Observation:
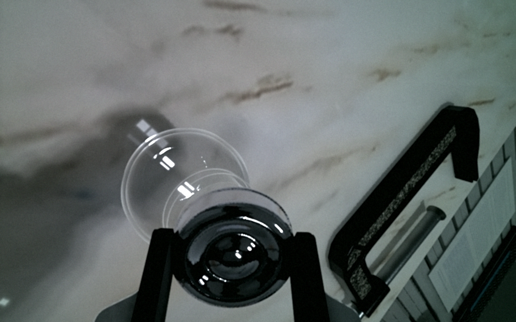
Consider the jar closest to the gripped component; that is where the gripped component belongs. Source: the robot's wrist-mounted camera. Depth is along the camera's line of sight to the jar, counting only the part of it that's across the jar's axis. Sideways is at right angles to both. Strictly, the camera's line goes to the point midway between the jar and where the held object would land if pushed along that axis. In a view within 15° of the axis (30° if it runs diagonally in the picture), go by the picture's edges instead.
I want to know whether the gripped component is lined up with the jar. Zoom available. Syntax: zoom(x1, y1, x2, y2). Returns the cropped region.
zoom(140, 122, 340, 322)
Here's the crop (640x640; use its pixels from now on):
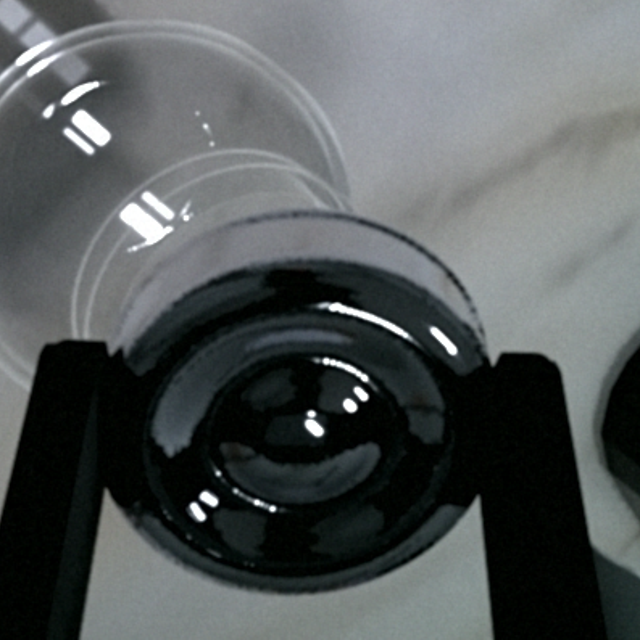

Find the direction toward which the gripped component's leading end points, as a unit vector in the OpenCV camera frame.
[-0.10, -0.33, 0.94]

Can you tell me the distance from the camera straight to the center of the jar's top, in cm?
14.3 cm

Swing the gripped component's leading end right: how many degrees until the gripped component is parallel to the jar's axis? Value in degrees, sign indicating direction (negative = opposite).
-21.8

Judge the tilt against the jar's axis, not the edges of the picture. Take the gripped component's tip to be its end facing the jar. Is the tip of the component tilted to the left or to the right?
The tip is tilted to the right.

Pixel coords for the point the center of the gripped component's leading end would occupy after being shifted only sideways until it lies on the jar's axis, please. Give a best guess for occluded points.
(301, 377)

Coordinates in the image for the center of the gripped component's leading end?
(300, 377)

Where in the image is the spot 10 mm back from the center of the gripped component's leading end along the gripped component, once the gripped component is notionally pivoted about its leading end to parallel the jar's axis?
(334, 415)

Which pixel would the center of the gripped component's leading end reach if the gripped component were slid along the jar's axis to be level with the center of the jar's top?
(254, 326)

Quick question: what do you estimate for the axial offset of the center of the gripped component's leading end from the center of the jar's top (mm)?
15.9

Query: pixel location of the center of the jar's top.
(255, 326)

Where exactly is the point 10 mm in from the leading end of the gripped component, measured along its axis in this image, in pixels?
(301, 423)
